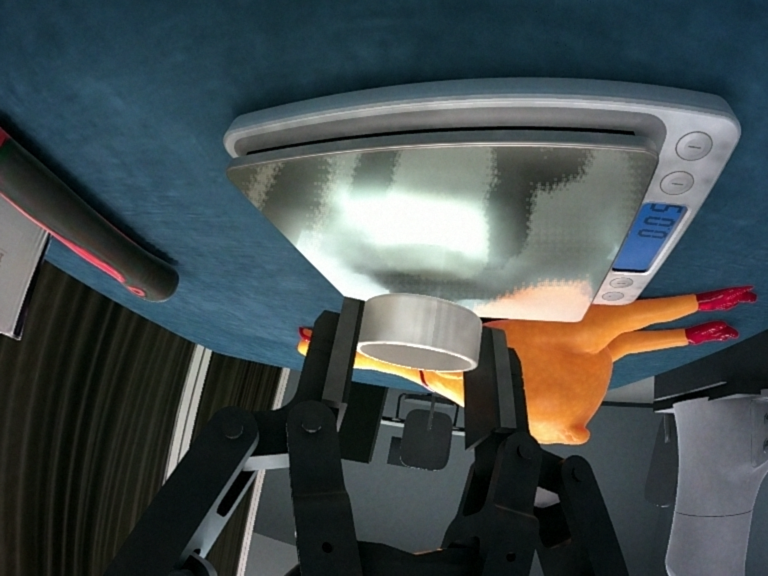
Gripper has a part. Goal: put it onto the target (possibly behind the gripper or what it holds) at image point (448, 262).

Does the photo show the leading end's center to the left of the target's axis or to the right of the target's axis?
Left
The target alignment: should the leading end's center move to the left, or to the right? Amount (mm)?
Right, 5.9 mm
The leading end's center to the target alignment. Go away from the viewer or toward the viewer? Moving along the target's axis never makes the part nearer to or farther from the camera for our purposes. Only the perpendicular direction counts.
Toward
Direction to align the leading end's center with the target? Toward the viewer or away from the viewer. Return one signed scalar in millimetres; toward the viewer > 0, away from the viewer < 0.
19.7
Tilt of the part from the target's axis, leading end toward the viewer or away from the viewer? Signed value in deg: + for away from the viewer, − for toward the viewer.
-1
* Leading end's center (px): (422, 314)
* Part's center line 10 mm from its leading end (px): (417, 342)
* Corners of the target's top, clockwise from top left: (216, 169), (666, 150), (582, 323), (355, 309)
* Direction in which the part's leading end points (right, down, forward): [0.18, -0.92, 0.35]
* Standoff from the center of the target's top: 10.7 mm
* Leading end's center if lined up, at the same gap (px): (444, 295)
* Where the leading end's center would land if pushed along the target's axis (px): (426, 284)
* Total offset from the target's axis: 20.6 mm
